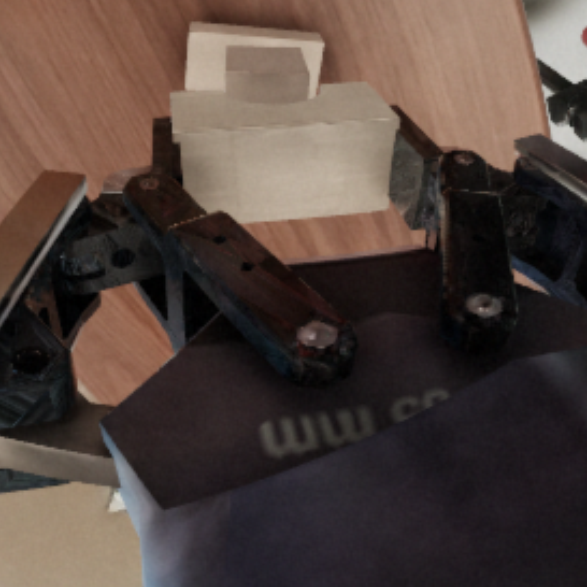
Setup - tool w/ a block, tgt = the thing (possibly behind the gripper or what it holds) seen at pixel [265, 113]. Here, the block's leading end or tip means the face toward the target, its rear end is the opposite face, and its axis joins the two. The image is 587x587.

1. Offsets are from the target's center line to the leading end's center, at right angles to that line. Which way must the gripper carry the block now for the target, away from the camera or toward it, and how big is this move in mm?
Away from the camera, 3.5 mm.

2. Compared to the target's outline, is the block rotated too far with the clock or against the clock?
against

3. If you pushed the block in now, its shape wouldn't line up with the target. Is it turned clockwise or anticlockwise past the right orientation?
It's turned anticlockwise past it.

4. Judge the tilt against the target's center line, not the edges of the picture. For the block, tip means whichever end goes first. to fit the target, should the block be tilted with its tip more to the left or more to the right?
right

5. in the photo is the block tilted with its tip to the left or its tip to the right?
left

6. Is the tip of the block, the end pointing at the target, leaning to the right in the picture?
No
